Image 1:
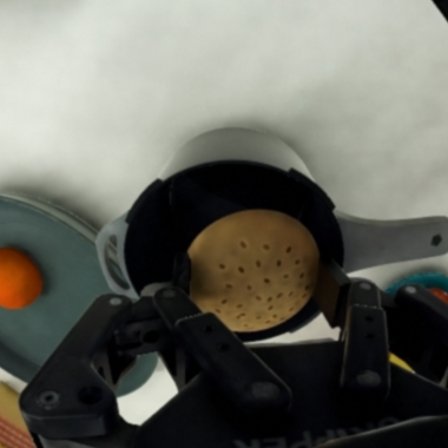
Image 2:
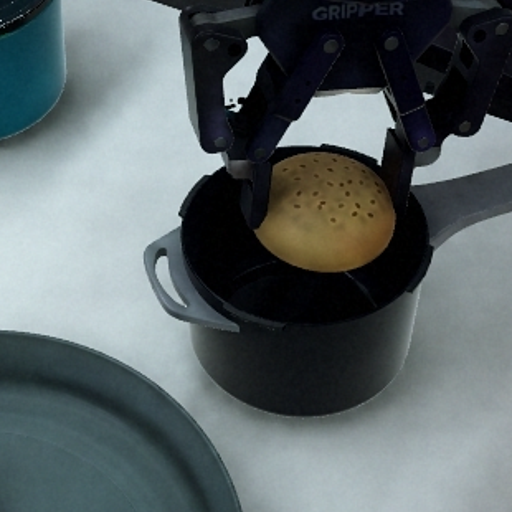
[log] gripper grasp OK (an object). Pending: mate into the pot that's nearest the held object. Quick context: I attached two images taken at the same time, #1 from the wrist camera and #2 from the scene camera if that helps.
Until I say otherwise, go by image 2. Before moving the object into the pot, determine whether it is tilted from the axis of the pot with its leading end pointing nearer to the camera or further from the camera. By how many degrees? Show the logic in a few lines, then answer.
If it were straight, the object would be seen about 43° from end-on
It's seen about 45° from end-on
Its tail end leans 45 - 43 = 2° further from the camera, so its leading end points nearer to the camera
Answer: 2° nearer
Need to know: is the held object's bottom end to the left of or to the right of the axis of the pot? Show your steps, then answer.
Leading end at [321, 218], pot at [303, 231]
Gap along the axis ≈ 4.0 mm
Pushed straight in, it lands at [321, 224]
Its miss has a component of 17.0 px to the right
Scale that way ≈ 2.19 px/mm
Offset = 17.0 / 2.19 = 7.8 mm
Answer: right
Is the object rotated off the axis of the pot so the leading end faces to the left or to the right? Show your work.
Leading end at [321, 218]
20 mm back along its center line: [327, 188]
If it were straight, that would be at [323, 188]
The difference has a component of 4.3 px to the right
At about 2.26 px/mm, that's 4.3 / 2.26 = 1.9 mm
Its tail end leans asin(1.9 / 20) = 5° that way, so its leading end points to the left
Answer: left
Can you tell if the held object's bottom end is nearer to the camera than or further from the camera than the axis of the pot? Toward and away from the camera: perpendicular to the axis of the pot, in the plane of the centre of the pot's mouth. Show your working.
Image 2: leading end at [321, 218], pot at [303, 231]
Image 1: leading end at [251, 269], pot at [233, 267]
Let g be the gap along the axis, d the offset away from image 2's camera, and s the offset to the right in image 2
s ≈ 7.8 mm
In image 2 it looks 6.2 mm out along the axis: 0.68 g + 0.74 d - 0.01 s = 6.2
In image 1 it looks 0.6 mm out along the axis: 0.59 g - 0.77 d + 0.25 s = 0.6
Solving: g = 4.0 mm, d = 4.8 mm
Answer: further
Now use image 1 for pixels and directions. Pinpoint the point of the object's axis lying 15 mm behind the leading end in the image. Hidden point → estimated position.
[254, 289]
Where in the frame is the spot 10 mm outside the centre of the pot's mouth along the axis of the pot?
[232, 279]
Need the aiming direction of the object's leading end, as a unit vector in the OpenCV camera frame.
[0.03, -0.42, 0.91]
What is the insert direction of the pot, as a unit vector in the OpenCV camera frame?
[0.13, -0.41, 0.90]
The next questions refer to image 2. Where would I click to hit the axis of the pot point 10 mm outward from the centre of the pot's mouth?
[304, 216]
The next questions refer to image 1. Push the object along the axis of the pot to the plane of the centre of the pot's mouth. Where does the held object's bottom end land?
[251, 265]
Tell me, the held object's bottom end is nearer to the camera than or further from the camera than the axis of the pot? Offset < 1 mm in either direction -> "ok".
nearer
